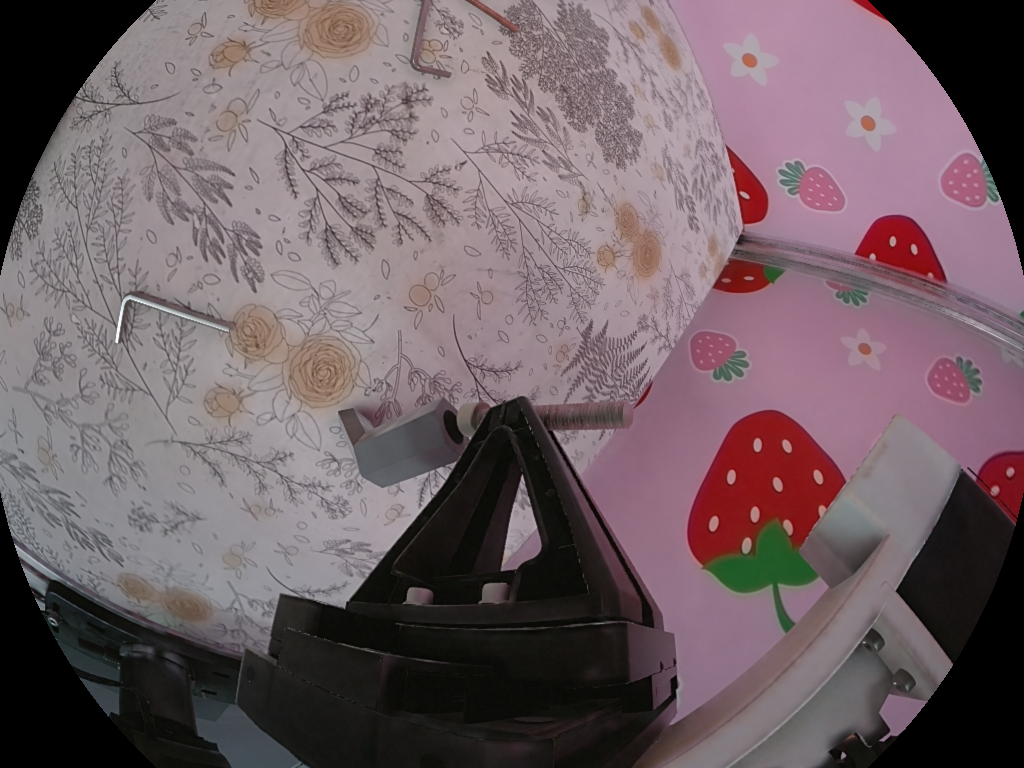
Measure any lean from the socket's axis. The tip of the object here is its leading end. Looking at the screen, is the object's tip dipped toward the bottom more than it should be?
No
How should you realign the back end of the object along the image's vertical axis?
Tilt it up
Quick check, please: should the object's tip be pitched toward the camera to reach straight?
Yes
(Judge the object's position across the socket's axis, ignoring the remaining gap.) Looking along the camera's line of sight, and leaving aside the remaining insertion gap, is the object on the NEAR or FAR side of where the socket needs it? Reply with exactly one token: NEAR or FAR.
NEAR
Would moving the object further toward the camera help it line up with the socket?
No
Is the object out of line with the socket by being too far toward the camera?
Yes
